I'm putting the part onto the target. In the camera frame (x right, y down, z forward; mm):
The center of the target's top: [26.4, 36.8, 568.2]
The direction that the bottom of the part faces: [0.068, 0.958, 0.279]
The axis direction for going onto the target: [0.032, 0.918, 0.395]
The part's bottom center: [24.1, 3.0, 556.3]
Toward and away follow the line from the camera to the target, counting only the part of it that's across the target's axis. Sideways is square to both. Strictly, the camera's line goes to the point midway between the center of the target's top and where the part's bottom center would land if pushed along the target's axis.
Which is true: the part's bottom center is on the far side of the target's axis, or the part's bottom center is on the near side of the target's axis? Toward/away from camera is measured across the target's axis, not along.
far side
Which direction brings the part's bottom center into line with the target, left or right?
right
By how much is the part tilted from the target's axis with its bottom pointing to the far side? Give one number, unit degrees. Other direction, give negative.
-7
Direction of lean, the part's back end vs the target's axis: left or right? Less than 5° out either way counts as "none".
none
